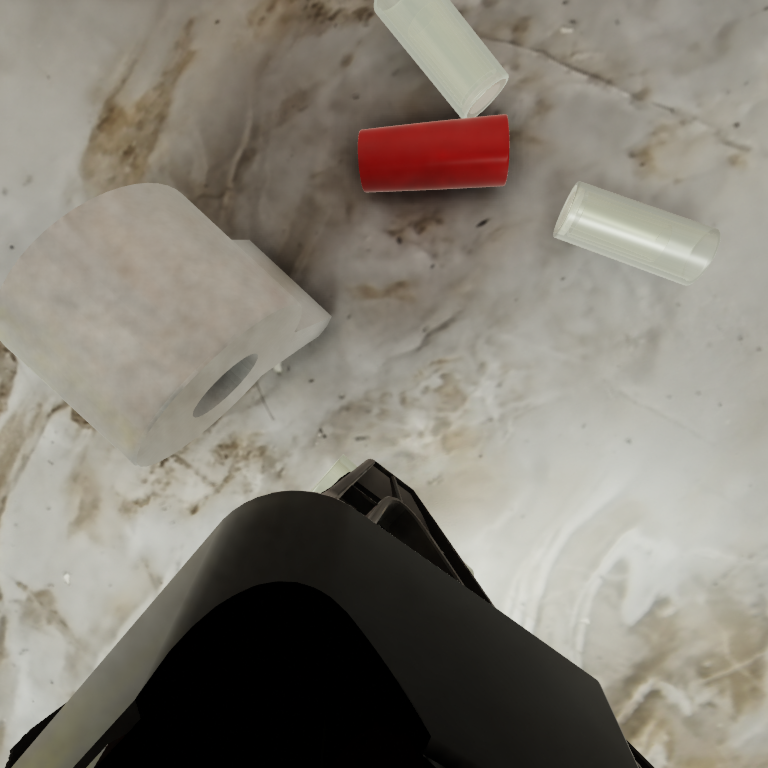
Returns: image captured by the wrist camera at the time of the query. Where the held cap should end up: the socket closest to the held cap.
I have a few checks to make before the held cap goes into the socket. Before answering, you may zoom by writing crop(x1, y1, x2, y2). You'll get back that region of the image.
crop(120, 360, 370, 610)
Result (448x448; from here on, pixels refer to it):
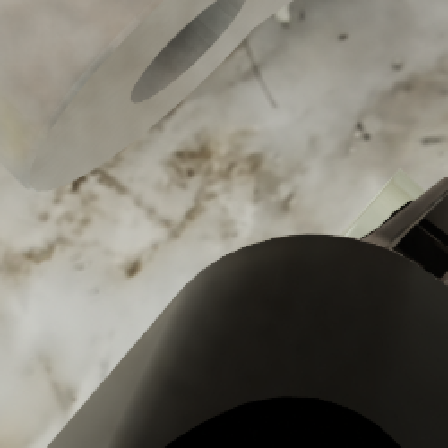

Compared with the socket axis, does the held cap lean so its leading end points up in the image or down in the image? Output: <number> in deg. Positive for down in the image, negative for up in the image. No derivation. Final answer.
1

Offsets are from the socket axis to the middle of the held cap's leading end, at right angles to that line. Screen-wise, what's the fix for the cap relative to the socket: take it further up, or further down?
Take it further up on the screen.

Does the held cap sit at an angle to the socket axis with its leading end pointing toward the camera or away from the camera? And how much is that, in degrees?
Away, 1°
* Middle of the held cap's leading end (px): [356, 217]
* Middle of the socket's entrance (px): [190, 45]
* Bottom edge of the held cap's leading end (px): [312, 268]
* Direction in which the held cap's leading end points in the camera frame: [-0.75, -0.66, 0.01]
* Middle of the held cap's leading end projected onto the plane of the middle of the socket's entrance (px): [181, 55]
